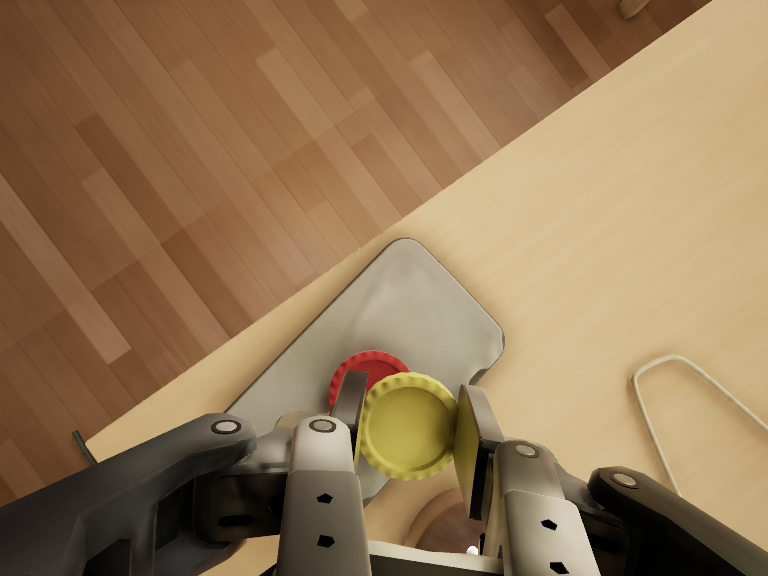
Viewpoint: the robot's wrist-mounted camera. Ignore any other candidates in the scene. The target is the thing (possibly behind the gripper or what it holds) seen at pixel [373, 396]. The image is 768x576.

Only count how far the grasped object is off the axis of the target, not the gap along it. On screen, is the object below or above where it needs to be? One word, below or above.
below

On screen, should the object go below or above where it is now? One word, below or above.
above

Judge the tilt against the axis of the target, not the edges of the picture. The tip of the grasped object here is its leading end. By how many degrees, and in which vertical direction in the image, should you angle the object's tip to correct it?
9° down

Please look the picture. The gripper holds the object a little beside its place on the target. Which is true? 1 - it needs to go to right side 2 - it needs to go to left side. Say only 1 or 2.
2

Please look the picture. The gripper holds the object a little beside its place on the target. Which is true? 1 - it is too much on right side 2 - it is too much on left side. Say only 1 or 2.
1

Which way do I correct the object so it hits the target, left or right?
left

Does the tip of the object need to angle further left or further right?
Further left

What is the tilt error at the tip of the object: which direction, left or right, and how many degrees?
Right, 7°
